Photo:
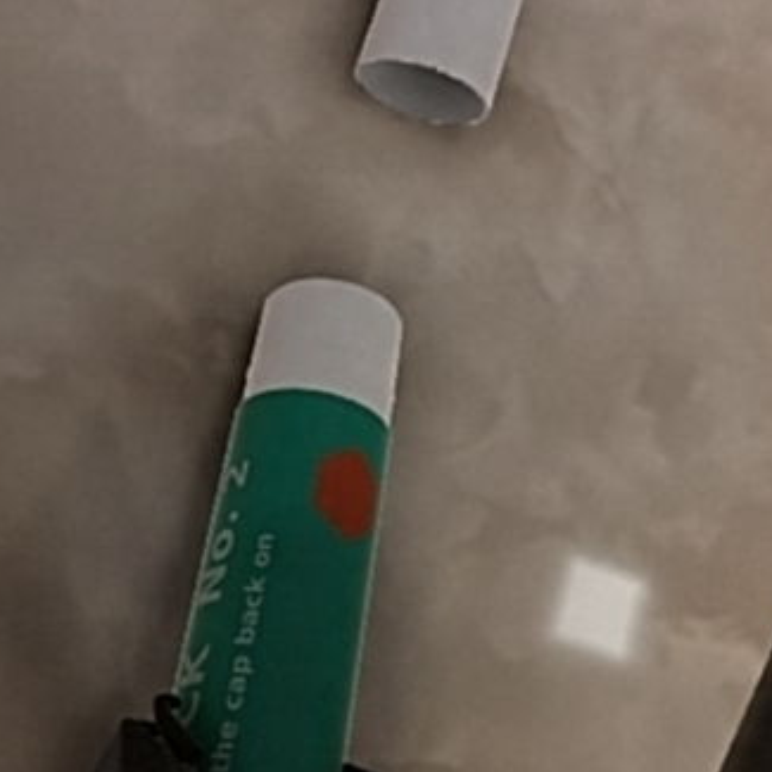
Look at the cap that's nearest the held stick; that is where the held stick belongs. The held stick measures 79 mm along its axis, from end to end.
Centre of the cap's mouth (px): [421, 92]
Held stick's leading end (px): [333, 317]
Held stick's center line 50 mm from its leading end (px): [260, 716]
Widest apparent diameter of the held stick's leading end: 138 px
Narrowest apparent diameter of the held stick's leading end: 74 px
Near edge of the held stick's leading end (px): [342, 279]
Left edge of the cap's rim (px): [357, 71]
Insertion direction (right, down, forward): [0.29, -0.90, 0.34]
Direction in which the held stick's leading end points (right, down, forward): [0.11, -0.77, 0.63]
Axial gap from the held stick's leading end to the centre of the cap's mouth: 34.4 mm
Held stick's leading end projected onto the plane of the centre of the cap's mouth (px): [410, 82]
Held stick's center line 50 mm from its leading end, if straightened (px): [201, 720]

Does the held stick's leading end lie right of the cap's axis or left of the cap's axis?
Left

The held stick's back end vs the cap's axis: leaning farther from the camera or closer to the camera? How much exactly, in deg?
Closer, 20°

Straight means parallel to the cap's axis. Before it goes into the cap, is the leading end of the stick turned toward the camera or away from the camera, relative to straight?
away

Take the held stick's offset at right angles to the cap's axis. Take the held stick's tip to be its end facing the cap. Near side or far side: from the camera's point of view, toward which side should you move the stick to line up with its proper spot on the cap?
Far side

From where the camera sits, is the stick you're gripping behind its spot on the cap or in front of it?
In front

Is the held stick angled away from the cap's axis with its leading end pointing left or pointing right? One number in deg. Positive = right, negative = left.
-7

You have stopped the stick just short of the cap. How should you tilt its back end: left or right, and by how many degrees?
Left, 7°
